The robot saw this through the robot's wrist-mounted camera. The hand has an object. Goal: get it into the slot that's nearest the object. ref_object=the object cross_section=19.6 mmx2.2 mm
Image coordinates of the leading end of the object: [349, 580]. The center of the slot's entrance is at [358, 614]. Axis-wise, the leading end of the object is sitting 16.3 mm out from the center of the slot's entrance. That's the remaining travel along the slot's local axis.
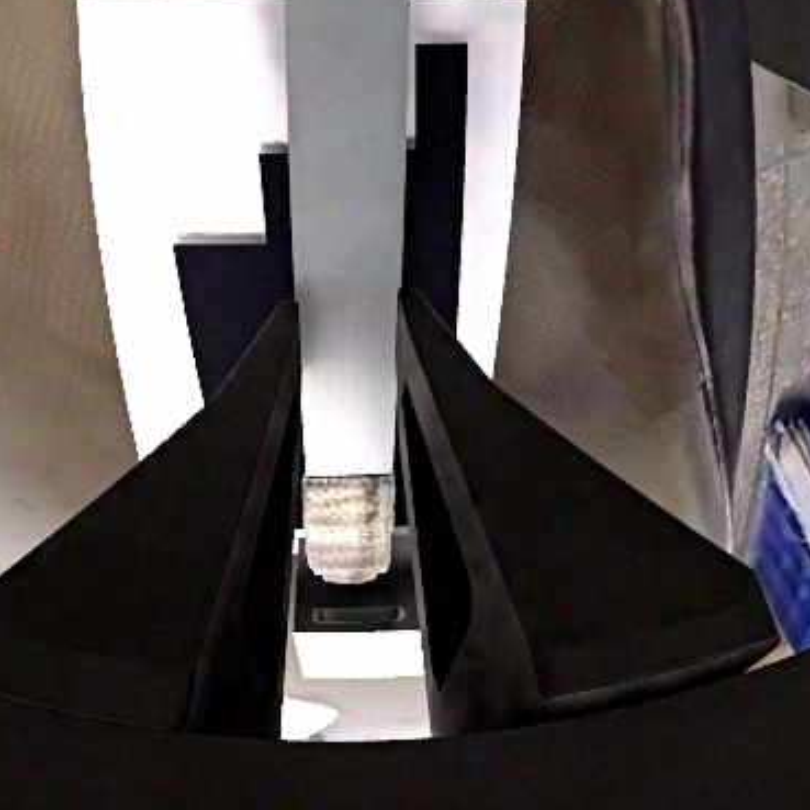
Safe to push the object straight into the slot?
No. Move the object 1.6 mm right and 1.8 mm towards the camera. Then slide it straight in.
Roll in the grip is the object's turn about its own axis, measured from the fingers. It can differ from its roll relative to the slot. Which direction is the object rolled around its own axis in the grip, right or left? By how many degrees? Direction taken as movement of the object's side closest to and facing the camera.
Right, 1°
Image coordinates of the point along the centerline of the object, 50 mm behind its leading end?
[348, 454]
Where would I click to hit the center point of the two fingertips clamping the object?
[348, 321]
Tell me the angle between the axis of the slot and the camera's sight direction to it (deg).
28°
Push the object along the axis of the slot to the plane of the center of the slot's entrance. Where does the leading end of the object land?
[351, 609]
